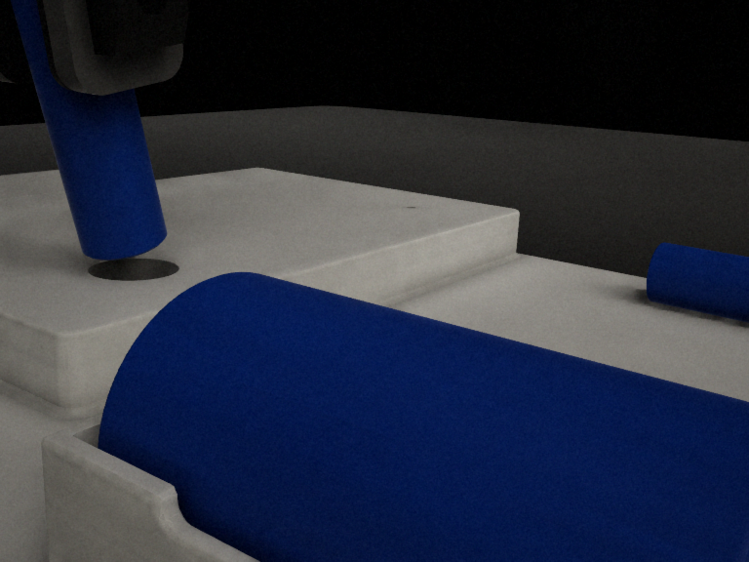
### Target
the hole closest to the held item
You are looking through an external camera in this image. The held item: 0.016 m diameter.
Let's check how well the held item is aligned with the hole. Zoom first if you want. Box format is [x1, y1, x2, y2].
[0, 40, 340, 380]
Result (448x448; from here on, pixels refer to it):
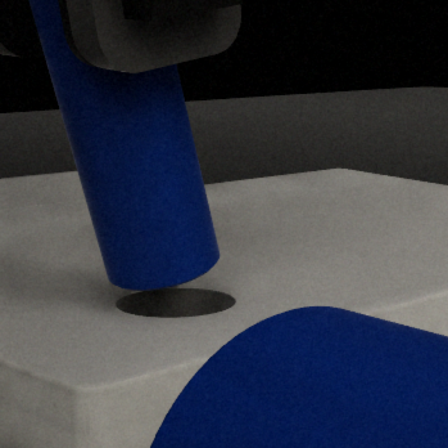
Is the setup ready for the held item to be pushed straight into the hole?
Not yet. Tilt the held item's top 11.0° to the right and 9.5° further from the camera, pivoting on its lower end. Shift the held item 1 mm to the right and 1 mm further from the camera. Then push it straight in.
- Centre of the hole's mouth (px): (176,301)
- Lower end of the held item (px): (165,267)
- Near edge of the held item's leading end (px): (167,289)
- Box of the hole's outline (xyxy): [116, 287, 234, 316]
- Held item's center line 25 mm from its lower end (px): (122,99)
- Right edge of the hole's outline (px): (235,299)
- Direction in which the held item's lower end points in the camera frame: [0.10, 0.88, 0.46]
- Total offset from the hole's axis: 2 mm
